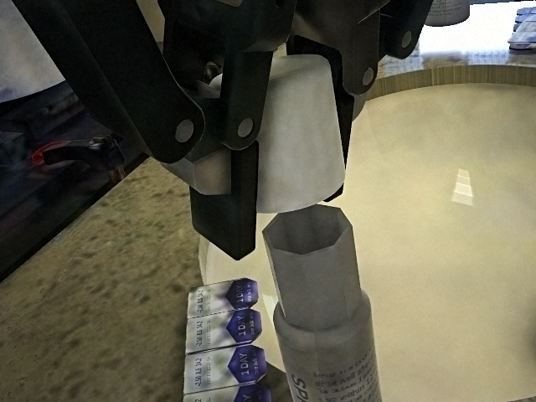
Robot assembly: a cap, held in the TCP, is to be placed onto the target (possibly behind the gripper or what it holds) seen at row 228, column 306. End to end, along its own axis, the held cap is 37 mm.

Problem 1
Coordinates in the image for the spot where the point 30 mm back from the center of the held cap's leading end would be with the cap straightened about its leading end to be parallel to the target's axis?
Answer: [270, 96]

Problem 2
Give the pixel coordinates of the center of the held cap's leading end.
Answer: [288, 188]

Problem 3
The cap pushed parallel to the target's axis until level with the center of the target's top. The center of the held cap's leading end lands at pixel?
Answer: [298, 239]

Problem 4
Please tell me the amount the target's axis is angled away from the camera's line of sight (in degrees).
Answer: 54°

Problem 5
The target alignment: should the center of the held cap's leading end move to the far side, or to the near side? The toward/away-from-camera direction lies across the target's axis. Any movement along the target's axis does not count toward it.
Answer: Far side

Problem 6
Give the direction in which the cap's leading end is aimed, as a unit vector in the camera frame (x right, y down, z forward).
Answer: [0.19, 0.89, 0.41]

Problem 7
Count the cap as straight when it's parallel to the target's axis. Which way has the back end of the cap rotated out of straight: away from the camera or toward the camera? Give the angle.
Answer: Away from the camera, 8°

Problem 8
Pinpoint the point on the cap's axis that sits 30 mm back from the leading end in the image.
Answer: [269, 92]

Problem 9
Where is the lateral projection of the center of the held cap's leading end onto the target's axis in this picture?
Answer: [296, 178]
